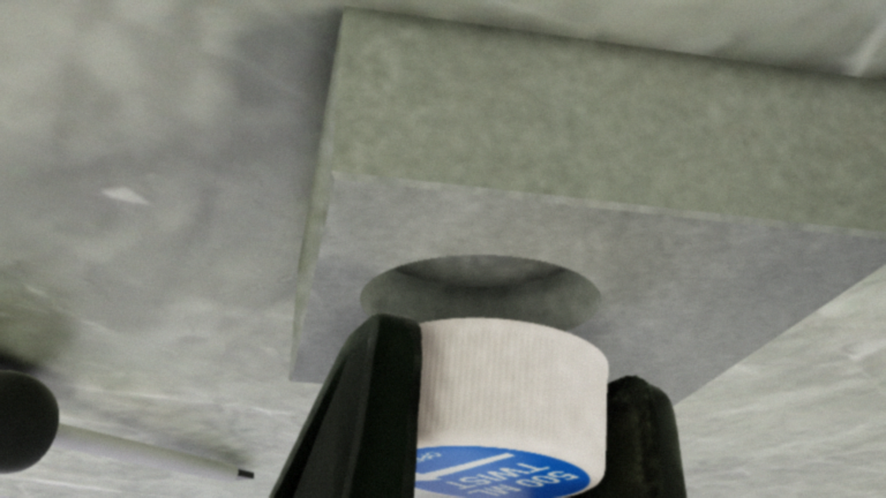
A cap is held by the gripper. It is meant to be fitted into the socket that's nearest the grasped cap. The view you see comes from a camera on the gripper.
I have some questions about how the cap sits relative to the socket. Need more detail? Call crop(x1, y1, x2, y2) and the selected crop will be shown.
crop(300, 78, 720, 498)
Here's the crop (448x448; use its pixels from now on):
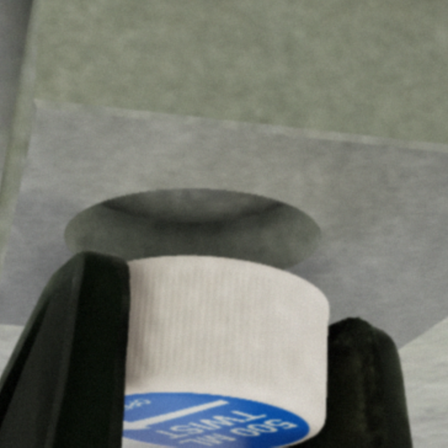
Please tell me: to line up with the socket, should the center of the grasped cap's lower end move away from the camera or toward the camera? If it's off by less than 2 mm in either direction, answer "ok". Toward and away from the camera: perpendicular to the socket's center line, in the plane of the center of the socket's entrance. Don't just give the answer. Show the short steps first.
Leading end at x=205, y=303, socket at x=192, y=241
Gap along the axis ≈ 7.0 mm
Pushed straight in, it lands at x=204, y=249
Its miss has a component of 8.2 px away from the camera
Scale that way ≈ 2.95 px/mm
Offset = 8.2 / 2.95 = 2.8 mm
So: Toward
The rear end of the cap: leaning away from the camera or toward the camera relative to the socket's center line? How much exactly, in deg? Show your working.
Leading end at x=205, y=303
10 mm back along its center line: x=200, y=383
If it were straight, that would be at x=205, y=384
The difference has a component of 0.8 px toward the camera
At about 2.1 px/mm, that's 0.8 / 2.1 = 0.4 mm
Its rear end leans asin(0.4 / 10) = 2° that way, so its leading end points away from the camera
So: Toward, 2 degrees
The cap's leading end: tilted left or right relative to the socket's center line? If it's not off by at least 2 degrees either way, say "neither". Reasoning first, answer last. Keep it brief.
Leading end at x=205, y=303
10 mm back along its center line: x=200, y=383
If it were straight, that would be at x=205, y=384
The difference has a component of 5.0 px left
At about 8.51 px/mm, that's 5.0 / 8.51 = 0.6 mm
Its rear end leans asin(0.6 / 10) = 3° that way, so its leading end points right
So: Right
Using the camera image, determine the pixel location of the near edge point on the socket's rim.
x=191, y=188
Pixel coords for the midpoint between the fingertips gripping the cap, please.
x=182, y=328
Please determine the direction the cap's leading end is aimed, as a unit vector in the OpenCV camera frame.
[0.08, -0.89, 0.45]
